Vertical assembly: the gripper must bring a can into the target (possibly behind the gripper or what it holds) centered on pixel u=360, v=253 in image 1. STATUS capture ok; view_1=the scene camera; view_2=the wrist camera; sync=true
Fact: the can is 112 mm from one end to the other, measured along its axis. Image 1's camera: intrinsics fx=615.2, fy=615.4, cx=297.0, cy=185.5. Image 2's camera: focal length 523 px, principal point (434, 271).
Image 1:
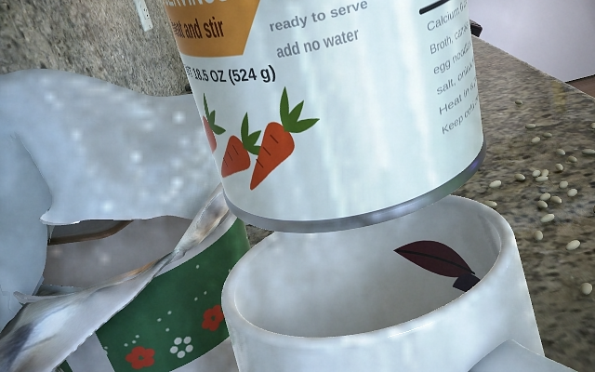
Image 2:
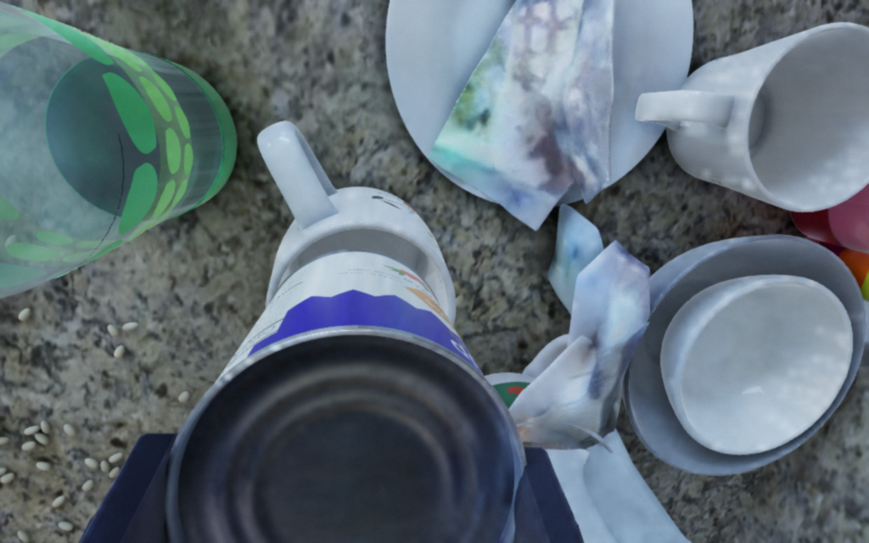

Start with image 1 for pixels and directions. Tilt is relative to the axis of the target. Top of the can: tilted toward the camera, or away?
Toward

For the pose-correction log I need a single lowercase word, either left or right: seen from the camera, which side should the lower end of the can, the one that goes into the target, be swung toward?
right

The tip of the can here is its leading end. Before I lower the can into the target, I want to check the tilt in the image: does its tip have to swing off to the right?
Yes

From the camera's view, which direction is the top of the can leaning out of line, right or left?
Right

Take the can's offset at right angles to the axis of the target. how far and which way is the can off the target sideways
3.9 mm right

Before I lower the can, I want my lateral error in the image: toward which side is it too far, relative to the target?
The right.

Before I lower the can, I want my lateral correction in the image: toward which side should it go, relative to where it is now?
The left.
